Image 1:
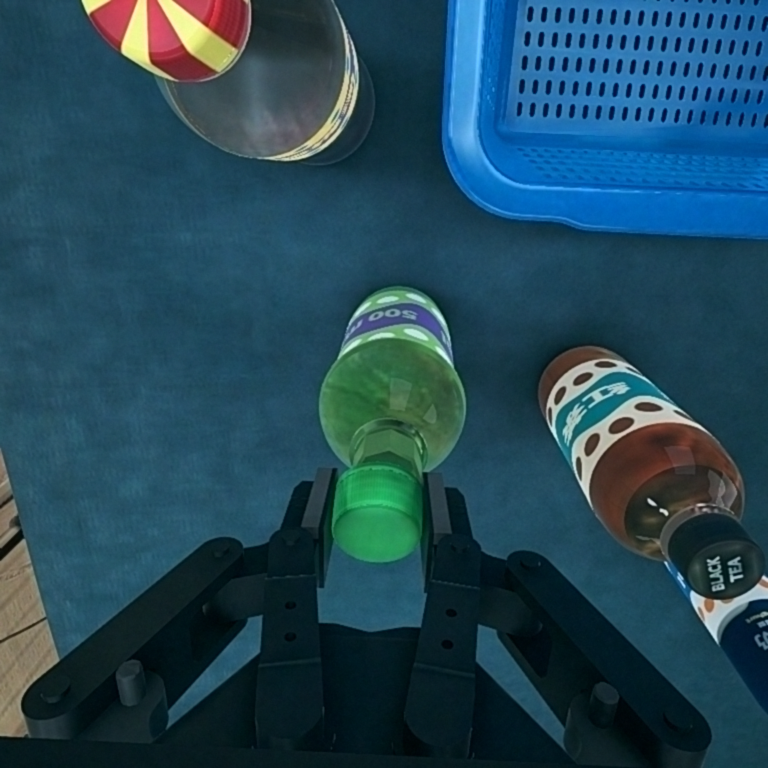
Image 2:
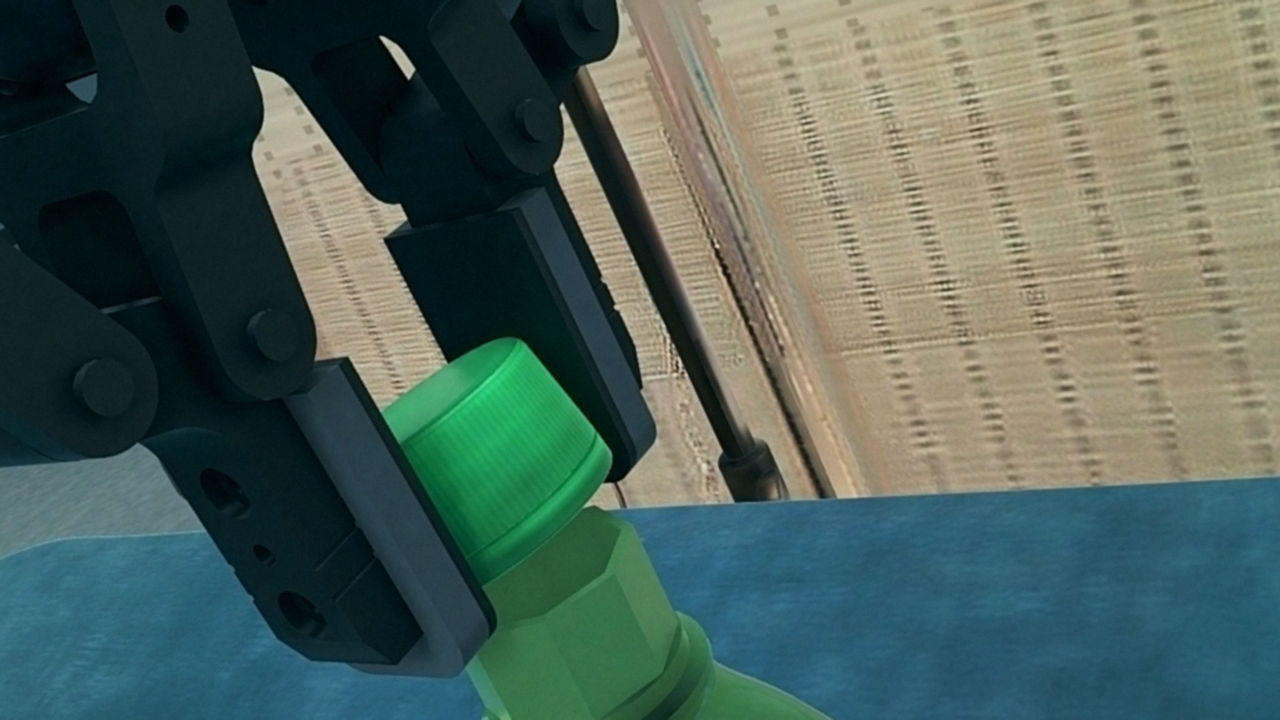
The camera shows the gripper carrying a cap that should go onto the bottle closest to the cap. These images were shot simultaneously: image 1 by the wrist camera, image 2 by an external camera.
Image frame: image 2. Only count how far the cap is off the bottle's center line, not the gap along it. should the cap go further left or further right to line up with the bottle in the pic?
further right
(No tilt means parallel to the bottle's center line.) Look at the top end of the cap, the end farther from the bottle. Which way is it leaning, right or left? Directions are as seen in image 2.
Left
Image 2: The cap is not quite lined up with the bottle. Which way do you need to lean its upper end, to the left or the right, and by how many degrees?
To the right, 10°
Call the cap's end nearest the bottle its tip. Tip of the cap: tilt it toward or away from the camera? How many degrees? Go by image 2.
Away, 10°
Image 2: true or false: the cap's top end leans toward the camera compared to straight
false
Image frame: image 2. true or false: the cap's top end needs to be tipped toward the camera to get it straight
true
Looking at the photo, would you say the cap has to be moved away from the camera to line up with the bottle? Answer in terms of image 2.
No
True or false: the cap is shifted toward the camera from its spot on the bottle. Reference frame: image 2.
False
